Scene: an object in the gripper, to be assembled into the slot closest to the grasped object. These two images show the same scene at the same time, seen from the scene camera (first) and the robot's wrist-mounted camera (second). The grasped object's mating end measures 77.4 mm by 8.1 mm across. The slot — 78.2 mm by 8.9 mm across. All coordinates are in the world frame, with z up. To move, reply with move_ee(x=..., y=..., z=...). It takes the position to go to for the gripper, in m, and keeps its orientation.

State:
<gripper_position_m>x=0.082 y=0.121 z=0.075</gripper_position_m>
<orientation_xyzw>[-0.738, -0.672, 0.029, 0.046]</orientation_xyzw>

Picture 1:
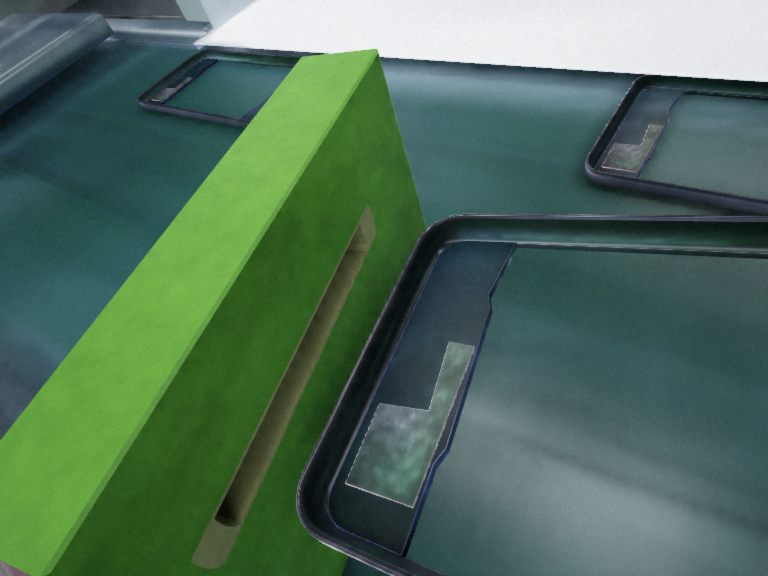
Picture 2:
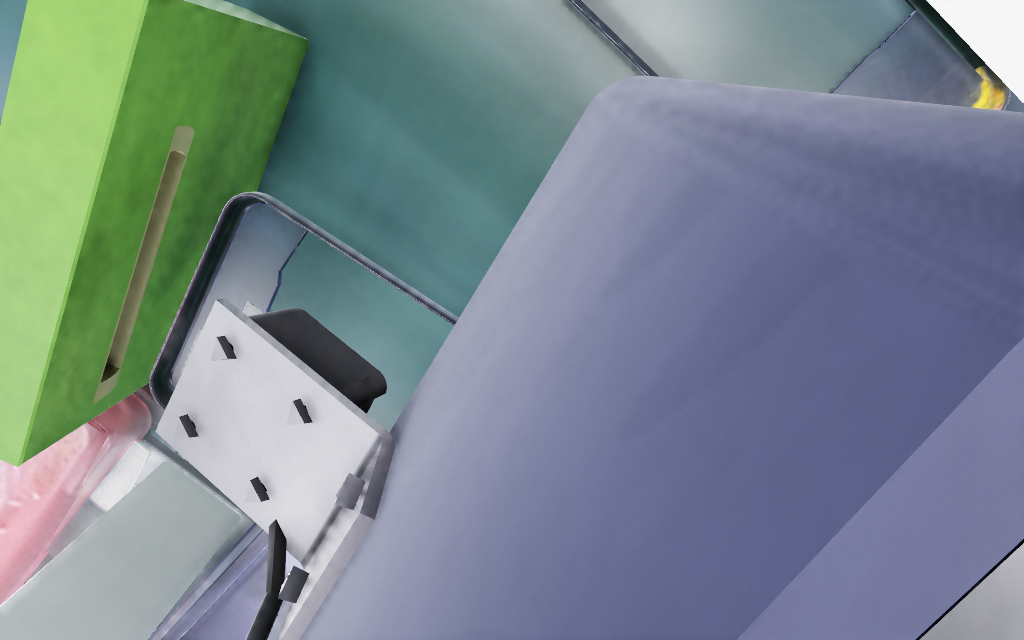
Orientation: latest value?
[-0.738, -0.672, 0.029, 0.046]
